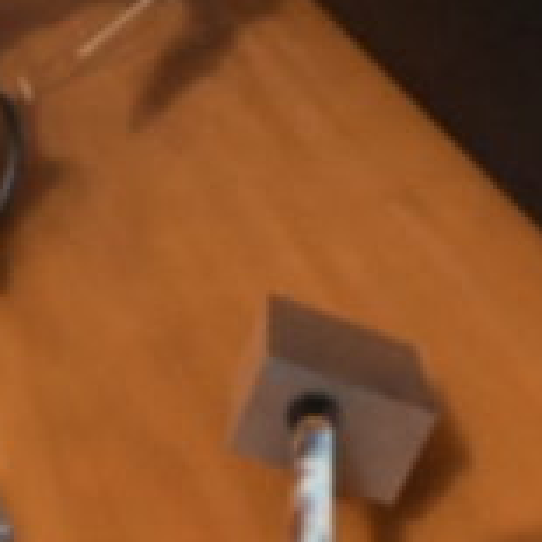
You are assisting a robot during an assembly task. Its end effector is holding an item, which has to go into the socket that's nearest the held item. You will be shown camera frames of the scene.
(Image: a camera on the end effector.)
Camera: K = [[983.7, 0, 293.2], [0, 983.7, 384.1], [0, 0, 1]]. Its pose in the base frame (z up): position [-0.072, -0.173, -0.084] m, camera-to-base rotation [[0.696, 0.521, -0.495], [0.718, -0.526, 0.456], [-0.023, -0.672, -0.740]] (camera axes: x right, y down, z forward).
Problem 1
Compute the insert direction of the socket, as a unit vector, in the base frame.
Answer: [-0.68, 0.62, -0.39]

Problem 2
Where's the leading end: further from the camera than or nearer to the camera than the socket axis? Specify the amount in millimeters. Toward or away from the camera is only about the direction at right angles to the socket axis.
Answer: 0 mm

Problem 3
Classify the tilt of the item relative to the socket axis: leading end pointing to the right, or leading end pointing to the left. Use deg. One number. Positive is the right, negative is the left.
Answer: 1

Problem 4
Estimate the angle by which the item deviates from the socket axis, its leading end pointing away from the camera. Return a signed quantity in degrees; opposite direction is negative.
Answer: -5

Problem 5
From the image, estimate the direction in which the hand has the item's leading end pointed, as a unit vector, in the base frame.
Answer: [-0.69, 0.65, -0.31]
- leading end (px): [313, 426]
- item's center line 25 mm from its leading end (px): [318, 508]
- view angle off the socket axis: 27 degrees
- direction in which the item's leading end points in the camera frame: [-0.01, -0.49, 0.87]
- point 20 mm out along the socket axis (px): [318, 468]
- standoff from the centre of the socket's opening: 4 mm
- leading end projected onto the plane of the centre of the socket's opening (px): [313, 418]
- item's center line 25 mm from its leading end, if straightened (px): [319, 497]
